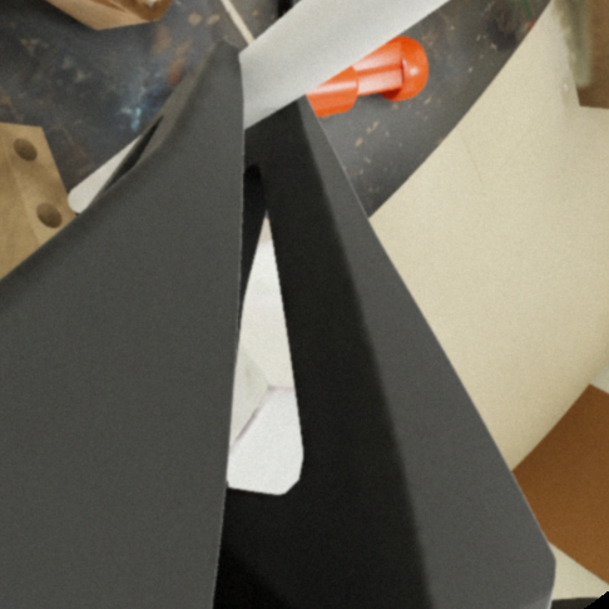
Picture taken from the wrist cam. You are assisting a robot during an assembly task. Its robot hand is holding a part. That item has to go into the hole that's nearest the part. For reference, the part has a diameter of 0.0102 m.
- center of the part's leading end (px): x=81, y=200
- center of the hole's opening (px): x=49, y=215
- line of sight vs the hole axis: 45 degrees
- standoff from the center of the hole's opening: 10.4 mm
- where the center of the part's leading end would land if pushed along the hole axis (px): x=66, y=213
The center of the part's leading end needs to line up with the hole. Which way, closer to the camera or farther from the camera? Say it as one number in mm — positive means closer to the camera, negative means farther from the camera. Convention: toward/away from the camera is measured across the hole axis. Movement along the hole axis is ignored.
+7.5
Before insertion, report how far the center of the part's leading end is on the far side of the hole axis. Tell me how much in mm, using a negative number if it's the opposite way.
+7.5
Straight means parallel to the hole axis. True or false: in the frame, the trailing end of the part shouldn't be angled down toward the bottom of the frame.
True
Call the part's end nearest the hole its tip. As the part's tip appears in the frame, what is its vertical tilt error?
Tip tilted up
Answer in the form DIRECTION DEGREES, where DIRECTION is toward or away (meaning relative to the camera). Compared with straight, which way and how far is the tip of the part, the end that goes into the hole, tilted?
away 35
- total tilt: 35 degrees
